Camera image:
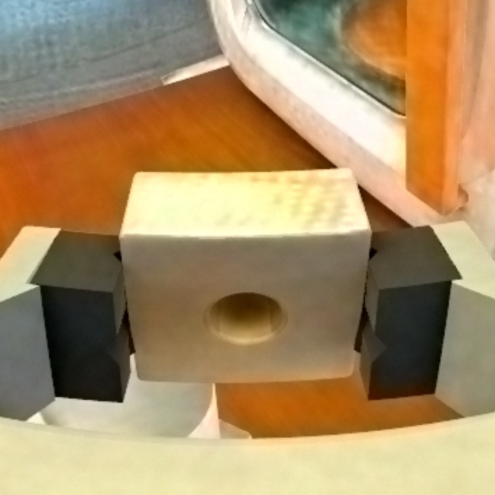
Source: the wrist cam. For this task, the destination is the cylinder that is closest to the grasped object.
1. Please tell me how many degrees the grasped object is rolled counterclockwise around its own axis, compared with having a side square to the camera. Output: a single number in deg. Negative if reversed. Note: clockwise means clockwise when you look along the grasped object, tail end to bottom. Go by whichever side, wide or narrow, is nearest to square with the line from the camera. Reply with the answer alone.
+1

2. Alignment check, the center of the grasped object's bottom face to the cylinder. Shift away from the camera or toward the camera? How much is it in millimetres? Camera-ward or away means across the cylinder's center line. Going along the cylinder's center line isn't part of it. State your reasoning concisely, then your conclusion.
Bottom at [244, 348], cylinder at [123, 386]
Gap along the axis ≈ 13.8 mm
Pushed straight on, it lands at [246, 391]
Its miss has a component of 20.4 px toward the camera
Scale that way ≈ 4.89 px/mm
Offset = 20.4 / 4.89 = 4.2 mm
Final answer: 4.2 mm away

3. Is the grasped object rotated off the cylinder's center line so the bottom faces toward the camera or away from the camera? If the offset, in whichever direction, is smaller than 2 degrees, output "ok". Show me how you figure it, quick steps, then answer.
If it were straight, the grasped object would be seen about 33° from end-on
It's seen about 41° from end-on
Its tail end leans 41 - 33 = 8° away from the camera, so its bottom points toward the camera
Final answer: Toward

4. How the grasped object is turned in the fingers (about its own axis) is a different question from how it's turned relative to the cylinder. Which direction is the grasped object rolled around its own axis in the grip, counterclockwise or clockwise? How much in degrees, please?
1 degree counterclockwise

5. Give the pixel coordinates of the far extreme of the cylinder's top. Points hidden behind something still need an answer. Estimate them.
[118, 320]

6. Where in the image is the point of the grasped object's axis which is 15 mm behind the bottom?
[244, 279]

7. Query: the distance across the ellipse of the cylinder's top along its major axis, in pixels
180

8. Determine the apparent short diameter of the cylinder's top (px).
139
